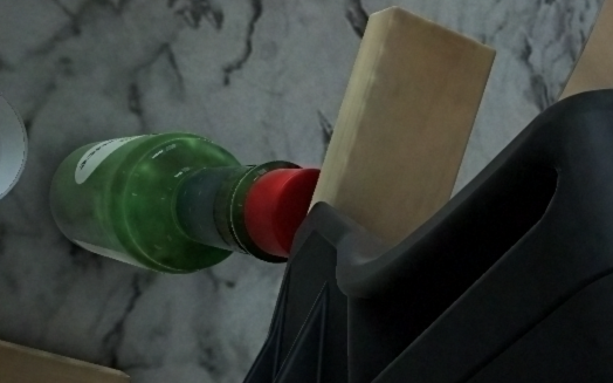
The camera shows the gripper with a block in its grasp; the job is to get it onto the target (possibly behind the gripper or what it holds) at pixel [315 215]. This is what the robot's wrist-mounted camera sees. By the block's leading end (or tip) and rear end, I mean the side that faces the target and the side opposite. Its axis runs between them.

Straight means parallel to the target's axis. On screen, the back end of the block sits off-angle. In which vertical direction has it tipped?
Down
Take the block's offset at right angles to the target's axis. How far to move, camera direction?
1.9 mm toward the camera.
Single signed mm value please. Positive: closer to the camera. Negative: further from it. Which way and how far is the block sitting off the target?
-1.9
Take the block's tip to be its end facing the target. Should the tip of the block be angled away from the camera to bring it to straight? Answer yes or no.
no
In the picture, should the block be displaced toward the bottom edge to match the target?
Yes
